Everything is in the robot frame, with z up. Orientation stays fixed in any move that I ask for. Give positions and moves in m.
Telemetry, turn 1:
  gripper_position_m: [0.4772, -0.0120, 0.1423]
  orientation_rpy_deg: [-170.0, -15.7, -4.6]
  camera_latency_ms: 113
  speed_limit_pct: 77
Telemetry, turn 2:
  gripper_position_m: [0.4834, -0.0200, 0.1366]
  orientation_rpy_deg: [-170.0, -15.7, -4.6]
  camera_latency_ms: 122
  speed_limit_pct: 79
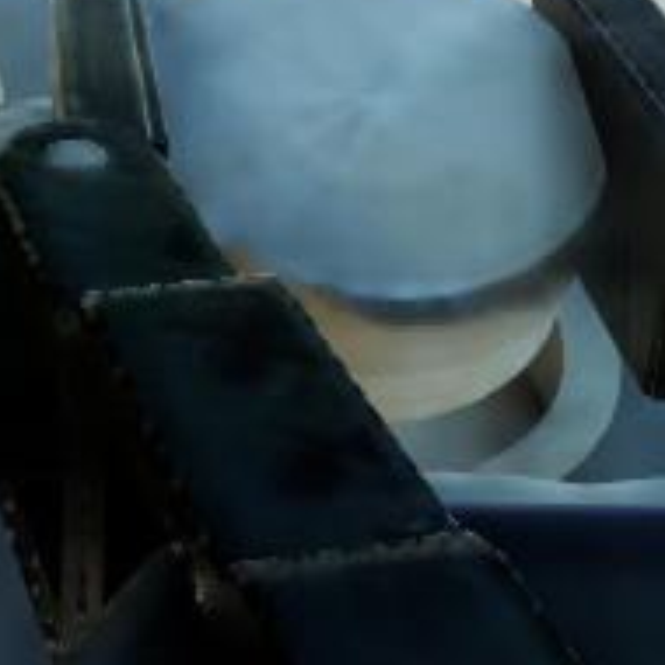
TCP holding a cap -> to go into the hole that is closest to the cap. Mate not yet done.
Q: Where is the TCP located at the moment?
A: [0.4834, -0.0200, 0.1366]
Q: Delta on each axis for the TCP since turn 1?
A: [0.0062, -0.0080, -0.0057]
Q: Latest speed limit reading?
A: 79%
